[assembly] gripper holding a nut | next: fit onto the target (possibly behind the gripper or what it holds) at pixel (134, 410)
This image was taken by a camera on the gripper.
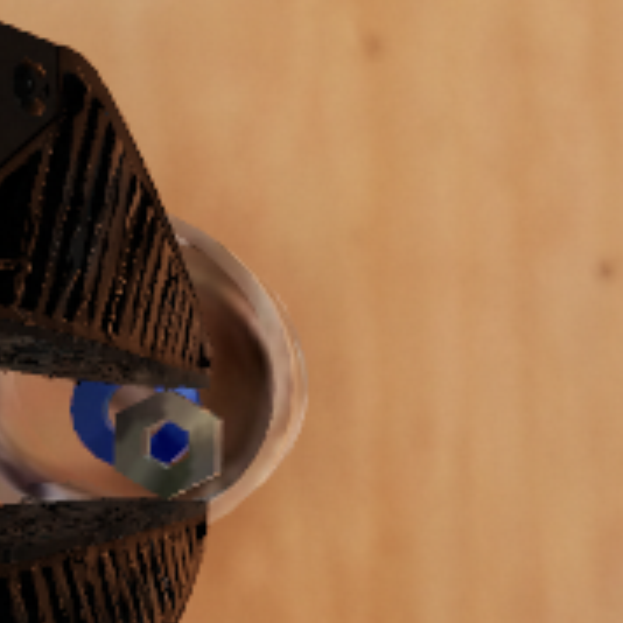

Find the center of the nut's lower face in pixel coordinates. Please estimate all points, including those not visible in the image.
(173, 443)
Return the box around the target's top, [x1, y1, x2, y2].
[70, 350, 196, 470]
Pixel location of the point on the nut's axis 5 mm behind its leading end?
(165, 444)
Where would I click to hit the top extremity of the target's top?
(132, 349)
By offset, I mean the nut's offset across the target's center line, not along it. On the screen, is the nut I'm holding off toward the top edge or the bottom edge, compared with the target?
bottom
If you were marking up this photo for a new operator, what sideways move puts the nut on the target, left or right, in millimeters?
Left, 9 mm
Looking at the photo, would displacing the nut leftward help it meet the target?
Yes
